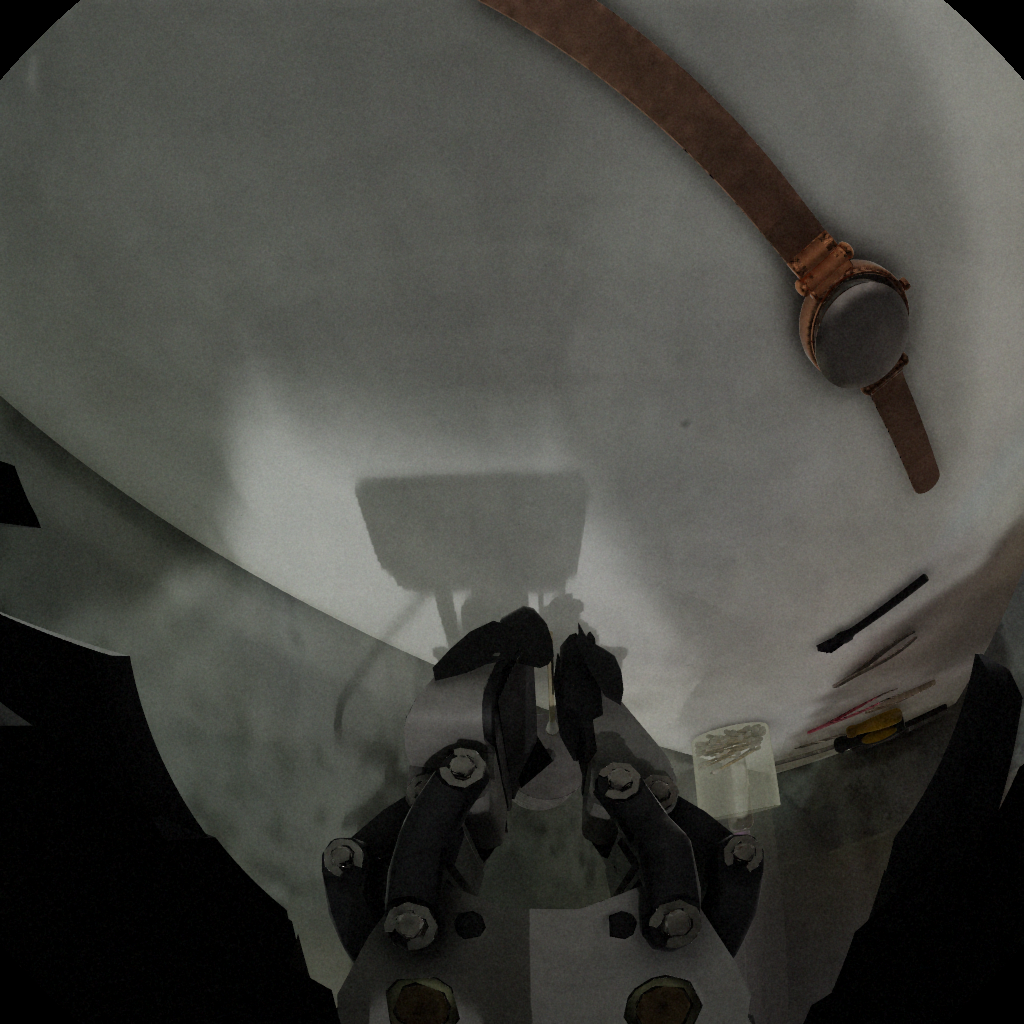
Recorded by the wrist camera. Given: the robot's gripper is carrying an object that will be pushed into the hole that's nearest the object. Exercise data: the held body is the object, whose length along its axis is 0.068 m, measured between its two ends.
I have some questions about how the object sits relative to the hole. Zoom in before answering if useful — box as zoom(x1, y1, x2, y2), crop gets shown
zoom(490, 680, 590, 780)
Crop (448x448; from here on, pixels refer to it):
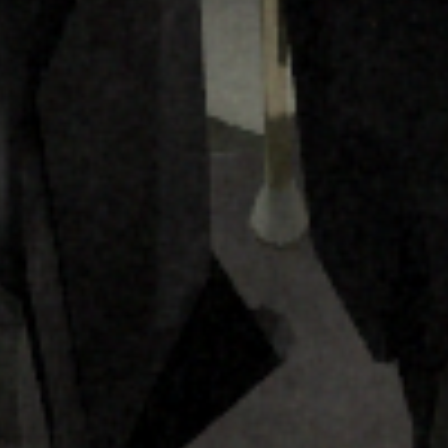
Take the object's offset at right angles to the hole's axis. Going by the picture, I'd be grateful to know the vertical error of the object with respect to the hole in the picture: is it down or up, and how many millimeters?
Up, 5 mm
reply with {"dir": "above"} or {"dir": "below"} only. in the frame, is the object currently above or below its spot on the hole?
{"dir": "above"}
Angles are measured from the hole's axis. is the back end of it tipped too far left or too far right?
left
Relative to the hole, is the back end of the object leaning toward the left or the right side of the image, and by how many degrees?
Toward the left side, 6 degrees
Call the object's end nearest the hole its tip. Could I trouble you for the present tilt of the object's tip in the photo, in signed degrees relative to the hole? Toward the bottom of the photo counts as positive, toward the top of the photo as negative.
+10°
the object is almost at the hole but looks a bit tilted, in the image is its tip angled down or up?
its tip is angled down.
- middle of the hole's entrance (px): (258, 338)
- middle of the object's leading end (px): (280, 242)
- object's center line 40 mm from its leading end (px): (274, 20)
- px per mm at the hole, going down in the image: 9.8
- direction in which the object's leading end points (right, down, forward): [0.08, 0.79, 0.61]
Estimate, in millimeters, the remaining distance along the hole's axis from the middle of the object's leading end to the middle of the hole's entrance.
Unclear when looking along the axis: roughly 1 to 22 mm. A look from the side would settle it.
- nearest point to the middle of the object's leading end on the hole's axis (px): (277, 294)
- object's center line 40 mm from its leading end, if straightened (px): (336, 101)
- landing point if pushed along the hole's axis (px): (261, 291)
